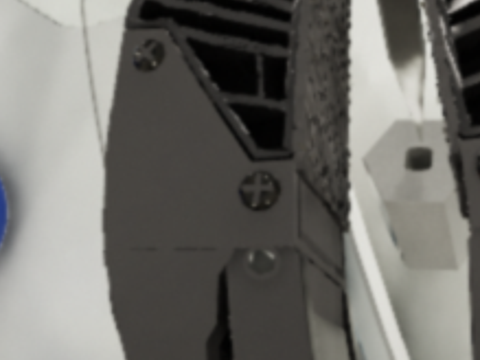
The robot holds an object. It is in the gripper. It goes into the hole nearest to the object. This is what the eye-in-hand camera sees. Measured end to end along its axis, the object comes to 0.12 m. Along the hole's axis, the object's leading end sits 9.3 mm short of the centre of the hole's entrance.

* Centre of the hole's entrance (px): [418, 158]
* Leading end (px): [421, 132]
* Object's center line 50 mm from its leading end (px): [399, 9]
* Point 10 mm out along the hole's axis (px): [414, 139]
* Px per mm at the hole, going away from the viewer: 2.7
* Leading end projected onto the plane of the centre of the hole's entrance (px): [424, 150]
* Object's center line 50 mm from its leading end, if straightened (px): [394, 5]

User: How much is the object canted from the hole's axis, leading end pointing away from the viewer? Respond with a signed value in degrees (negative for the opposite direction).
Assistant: +2

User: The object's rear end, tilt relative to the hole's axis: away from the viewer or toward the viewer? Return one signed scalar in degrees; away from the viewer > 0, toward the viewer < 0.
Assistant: -2

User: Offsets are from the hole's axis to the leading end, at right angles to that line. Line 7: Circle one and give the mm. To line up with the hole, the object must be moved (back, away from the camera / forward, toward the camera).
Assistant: Forward, toward the camera, 2.4 mm

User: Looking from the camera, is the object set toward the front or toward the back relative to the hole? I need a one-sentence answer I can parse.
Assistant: It is set toward the back.

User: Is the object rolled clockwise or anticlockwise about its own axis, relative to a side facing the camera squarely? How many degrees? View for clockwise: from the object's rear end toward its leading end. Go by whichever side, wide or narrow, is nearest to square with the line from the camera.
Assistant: Hard to tell from this view: somewhere between 13° clockwise and 16° anticlockwise. I'd look again from closer, or from another side.

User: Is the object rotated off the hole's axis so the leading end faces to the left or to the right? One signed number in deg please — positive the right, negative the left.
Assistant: -1
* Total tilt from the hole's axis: 2°
